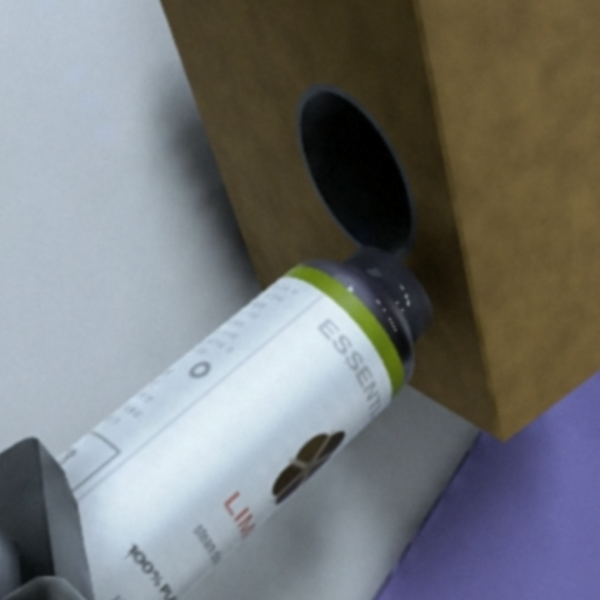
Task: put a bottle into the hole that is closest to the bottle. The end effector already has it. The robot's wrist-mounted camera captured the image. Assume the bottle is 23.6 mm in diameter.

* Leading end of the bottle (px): (393, 290)
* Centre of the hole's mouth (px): (353, 176)
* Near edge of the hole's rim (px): (389, 149)
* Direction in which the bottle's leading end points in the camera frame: [0.68, -0.62, 0.40]
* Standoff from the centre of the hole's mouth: 6.0 mm
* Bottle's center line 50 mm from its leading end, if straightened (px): (93, 476)
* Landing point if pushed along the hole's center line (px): (423, 271)
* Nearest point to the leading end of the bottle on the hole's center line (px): (322, 193)

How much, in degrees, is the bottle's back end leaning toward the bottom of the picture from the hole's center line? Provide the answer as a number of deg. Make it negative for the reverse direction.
8

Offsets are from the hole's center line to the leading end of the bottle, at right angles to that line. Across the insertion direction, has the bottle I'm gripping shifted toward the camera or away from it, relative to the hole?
It has shifted toward the camera.

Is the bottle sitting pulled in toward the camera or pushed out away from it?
Pulled in toward the camera, 4.5 mm.
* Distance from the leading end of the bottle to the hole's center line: 18.3 mm
